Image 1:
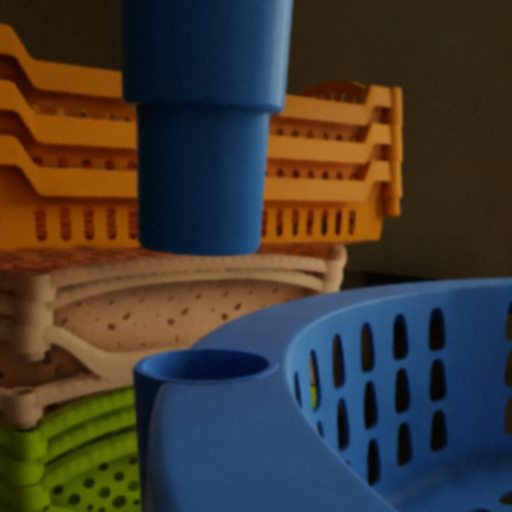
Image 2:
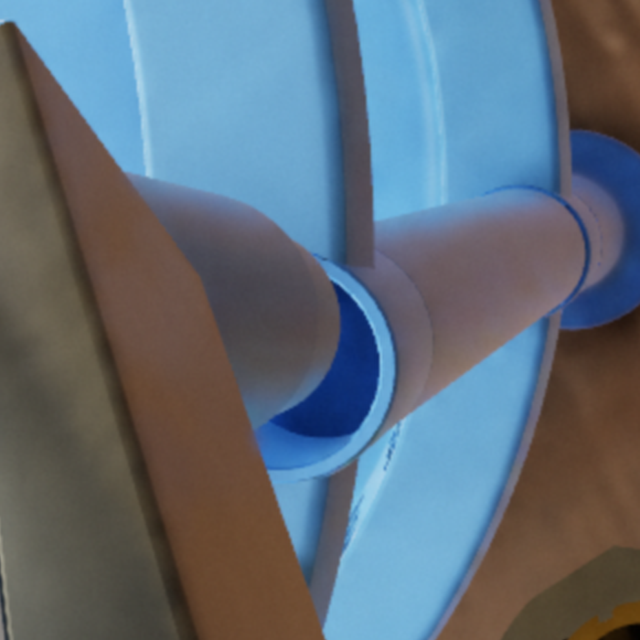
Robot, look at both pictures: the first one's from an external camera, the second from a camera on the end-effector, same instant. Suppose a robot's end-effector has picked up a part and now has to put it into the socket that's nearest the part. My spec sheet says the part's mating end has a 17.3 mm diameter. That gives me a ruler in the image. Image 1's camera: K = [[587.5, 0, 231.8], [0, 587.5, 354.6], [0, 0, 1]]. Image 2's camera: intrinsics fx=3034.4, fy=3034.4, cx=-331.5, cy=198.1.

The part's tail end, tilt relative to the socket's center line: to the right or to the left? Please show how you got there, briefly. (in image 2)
Leading end at [245, 323]
10 mm back along its center line: [217, 320]
If it were straight, that would be at [224, 331]
The difference has a component of 6.5 px to the left
At about 11.6 px/mm, that's 6.5 / 11.6 = 0.6 mm
Its tail end leans asin(0.6 / 10) = 3° that way, so its leading end points to the right
Final answer: left
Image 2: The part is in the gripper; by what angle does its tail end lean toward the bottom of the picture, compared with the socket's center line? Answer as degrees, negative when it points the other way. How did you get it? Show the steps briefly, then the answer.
Leading end at [245, 323]
10 mm back along its center line: [217, 320]
If it were straight, that would be at [224, 331]
The difference has a component of 10.1 px toward the top of the picture
At about 11.6 px/mm, that's 10.1 / 11.6 = 0.9 mm
Its tail end leans asin(0.9 / 10) = 5° that way, so its leading end points toward the bottom of the picture
Final answer: -5
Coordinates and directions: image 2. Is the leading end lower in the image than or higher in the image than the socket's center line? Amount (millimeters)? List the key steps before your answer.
Leading end at [245, 323], socket at [275, 365]
Gap along the axis ≈ 18.4 mm
Pushed straight in, it lands at [281, 310]
Its miss has a component of 55.5 px toward the top of the picture
Scale that way ≈ 10.53 px/mm
Offset = 55.5 / 10.53 = 5.3 mm
Final answer: 5.3 mm higher
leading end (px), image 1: [198, 246]
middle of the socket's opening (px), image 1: [206, 363]
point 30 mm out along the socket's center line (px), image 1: [203, 164]
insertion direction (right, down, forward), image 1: [0.00, 0.97, 0.23]
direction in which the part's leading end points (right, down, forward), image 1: [-0.05, 0.95, 0.31]
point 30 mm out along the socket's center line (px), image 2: [213, 393]
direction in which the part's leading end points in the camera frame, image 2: [0.41, 0.06, 0.91]
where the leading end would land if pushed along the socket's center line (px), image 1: [201, 372]
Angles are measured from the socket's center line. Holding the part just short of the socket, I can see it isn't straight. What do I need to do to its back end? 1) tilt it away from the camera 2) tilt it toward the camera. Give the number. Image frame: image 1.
1
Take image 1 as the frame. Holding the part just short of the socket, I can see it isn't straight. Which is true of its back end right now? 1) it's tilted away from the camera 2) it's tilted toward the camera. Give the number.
2
